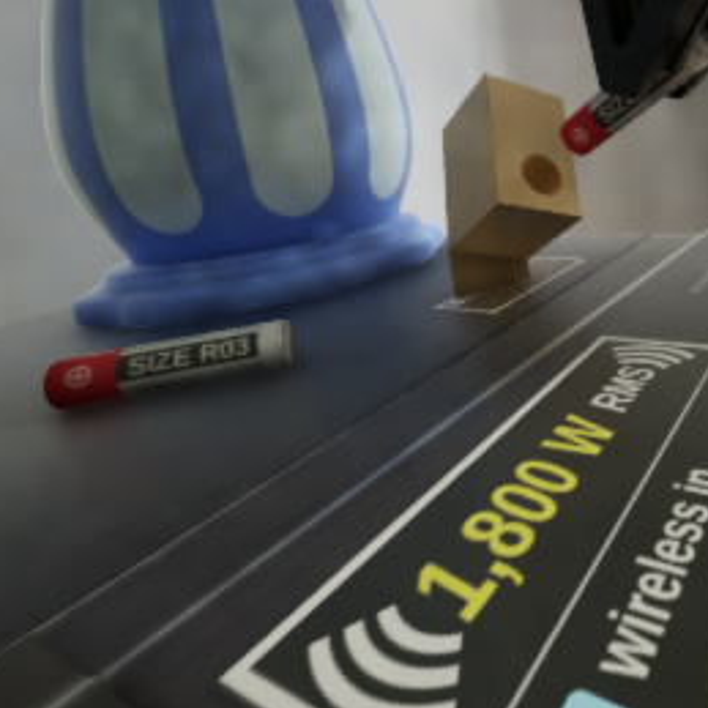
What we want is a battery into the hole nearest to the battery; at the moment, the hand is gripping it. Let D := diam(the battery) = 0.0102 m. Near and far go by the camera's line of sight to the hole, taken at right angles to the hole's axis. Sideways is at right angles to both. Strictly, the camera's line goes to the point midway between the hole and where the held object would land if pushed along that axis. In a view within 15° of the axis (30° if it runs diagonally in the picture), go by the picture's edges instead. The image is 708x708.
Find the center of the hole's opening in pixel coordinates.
(542,174)

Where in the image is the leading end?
(573,140)

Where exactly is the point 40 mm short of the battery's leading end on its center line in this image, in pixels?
(685,49)

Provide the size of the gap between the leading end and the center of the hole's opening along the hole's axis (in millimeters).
13.9 mm

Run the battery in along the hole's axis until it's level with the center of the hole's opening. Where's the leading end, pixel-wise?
(544,167)

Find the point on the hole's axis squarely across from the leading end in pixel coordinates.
(570,148)

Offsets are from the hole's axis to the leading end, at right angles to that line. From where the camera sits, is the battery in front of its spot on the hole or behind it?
behind

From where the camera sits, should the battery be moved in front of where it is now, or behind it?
in front

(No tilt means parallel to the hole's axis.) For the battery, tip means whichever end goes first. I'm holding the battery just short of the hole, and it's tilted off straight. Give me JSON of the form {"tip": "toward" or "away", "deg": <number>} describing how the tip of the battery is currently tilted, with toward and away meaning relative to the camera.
{"tip": "away", "deg": 2.2}

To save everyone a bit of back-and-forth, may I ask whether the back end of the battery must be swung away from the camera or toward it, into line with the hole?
Away

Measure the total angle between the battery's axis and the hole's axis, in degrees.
3.7°
